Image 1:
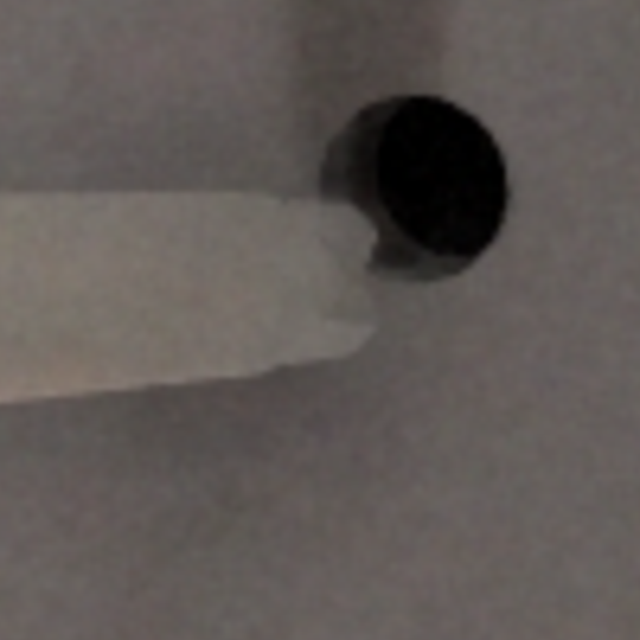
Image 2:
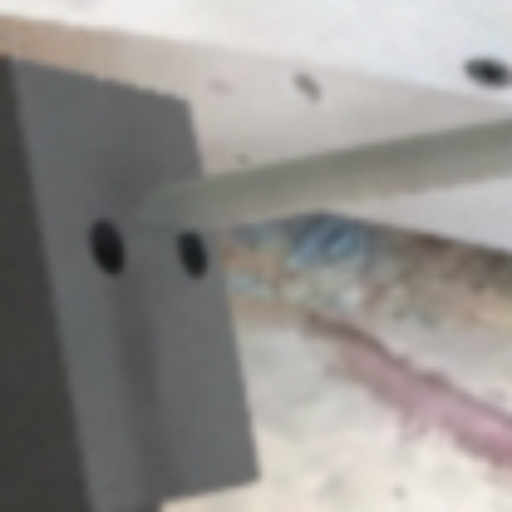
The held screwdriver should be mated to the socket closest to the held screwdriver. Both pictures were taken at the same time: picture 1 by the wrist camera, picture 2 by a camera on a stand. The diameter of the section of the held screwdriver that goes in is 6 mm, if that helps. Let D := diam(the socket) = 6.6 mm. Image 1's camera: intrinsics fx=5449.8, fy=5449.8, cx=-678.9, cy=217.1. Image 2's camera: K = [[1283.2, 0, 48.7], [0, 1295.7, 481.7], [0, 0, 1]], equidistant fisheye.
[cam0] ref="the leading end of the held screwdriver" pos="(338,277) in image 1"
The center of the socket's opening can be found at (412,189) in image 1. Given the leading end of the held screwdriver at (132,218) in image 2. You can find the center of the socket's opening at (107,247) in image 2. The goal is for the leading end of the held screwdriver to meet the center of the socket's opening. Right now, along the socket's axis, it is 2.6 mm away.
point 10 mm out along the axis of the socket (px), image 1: (358,211)
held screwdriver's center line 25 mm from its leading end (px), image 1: (94,291)
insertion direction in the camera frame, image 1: [0.37, -0.08, 0.93]
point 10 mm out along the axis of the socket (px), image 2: (180,225)
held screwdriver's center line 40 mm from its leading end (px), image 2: (473,154)
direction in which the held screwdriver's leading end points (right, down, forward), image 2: [-0.84, 0.08, 0.53]
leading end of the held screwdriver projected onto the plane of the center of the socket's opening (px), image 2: (113,224)
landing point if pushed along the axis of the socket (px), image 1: (353,270)

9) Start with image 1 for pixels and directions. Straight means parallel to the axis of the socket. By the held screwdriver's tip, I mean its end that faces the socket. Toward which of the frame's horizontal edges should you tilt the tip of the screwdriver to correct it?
Toward the top edge

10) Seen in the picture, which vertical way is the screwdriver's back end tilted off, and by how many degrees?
Up, 4°

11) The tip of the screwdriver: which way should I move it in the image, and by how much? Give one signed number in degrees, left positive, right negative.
6°

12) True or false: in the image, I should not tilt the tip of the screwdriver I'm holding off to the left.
False

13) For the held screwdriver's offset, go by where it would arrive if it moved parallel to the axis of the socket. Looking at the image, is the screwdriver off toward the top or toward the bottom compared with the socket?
It's off toward the bottom of the image.

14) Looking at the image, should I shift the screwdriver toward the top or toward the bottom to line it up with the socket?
Shift it toward the top of the image.

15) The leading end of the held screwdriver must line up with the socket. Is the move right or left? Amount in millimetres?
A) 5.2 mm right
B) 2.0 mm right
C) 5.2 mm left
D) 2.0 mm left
B

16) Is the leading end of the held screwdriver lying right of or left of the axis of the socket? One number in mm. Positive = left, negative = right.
2.0

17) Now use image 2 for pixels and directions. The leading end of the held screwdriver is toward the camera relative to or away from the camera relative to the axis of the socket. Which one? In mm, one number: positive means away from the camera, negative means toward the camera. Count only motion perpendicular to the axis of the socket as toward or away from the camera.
2.7

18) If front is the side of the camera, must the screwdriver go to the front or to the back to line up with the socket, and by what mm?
To the front, 2.7 mm.
